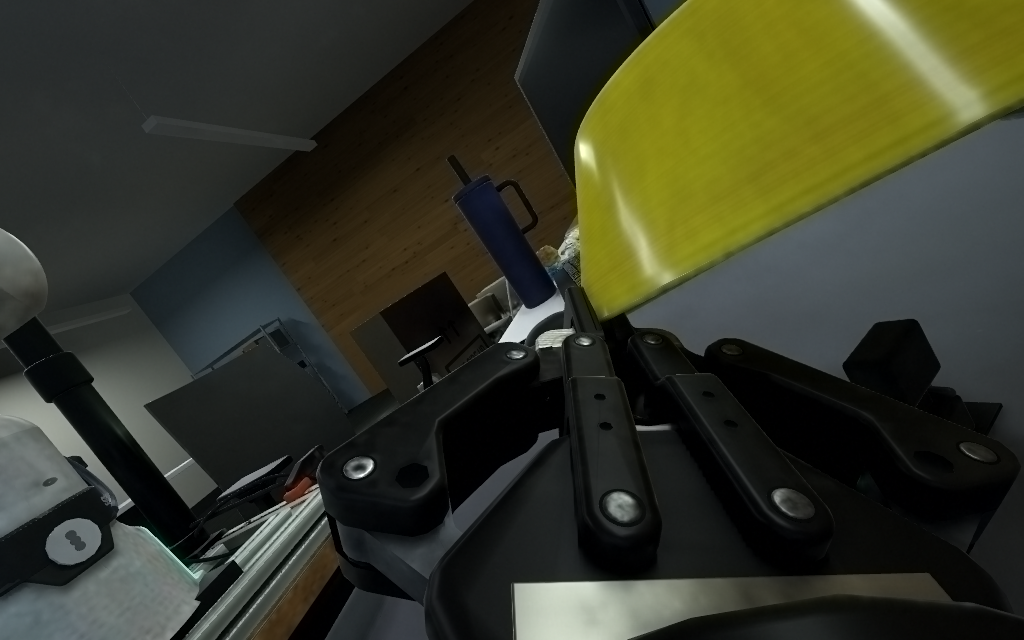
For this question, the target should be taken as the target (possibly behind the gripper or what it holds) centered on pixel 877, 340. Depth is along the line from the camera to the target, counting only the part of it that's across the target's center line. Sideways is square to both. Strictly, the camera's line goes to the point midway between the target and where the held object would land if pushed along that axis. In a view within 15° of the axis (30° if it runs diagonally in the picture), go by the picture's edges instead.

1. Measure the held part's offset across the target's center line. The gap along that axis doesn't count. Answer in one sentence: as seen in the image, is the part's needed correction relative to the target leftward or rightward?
Its needed correction is leftward.
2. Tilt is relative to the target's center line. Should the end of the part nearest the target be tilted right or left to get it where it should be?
left
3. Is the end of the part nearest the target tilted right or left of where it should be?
right
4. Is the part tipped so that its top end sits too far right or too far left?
left
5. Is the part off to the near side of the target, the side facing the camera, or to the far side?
near
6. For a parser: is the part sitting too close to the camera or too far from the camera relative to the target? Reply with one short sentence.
It is too close to the camera.
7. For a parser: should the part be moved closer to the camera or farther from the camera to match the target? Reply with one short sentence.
It should be moved farther from the camera.
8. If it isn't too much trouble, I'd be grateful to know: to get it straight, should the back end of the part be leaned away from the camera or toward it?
Toward
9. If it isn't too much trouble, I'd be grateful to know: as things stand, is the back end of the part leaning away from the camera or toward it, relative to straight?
Away
